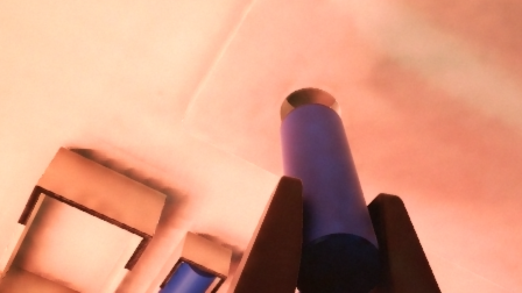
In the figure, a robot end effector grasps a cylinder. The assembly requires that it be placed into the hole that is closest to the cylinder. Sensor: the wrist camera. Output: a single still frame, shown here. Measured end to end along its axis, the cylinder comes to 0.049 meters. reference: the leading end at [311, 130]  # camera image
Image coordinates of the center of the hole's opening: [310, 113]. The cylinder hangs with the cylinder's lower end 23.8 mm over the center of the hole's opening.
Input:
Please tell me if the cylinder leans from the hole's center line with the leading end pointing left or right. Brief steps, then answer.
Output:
Leading end at [311, 130]
30 mm back along its center line: [325, 204]
If it were straight, that would be at [308, 215]
The difference has a component of 15.9 px right
At about 5.0 px/mm, that's 15.9 / 5.0 = 3.2 mm
Its back end leans asin(3.2 / 30) = 6° that way, so its leading end points left
Answer: Left

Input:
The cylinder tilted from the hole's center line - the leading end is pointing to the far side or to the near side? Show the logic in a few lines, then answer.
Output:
Leading end at [311, 130]
30 mm back along its center line: [325, 204]
If it were straight, that would be at [308, 215]
The difference has a component of 10.6 px to the near side
At about 3.8 px/mm, that's 10.6 / 3.8 = 2.8 mm
Its back end leans asin(2.8 / 30) = 5° that way, so its leading end points to the far side
Answer: Far side

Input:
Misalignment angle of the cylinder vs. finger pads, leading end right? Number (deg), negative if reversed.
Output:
0

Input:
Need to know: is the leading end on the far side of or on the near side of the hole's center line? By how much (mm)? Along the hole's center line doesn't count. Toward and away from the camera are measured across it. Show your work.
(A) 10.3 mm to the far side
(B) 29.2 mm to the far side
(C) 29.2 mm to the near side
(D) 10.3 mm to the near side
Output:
Leading end at [311, 130], hole at [310, 113]
Gap along the axis ≈ 23.8 mm
Pushed straight in, it lands at [313, 82]
Its miss has a component of 31.1 px to the near side
Scale that way ≈ 3.01 px/mm
Offset = 31.1 / 3.01 = 10.3 mm
Answer: D
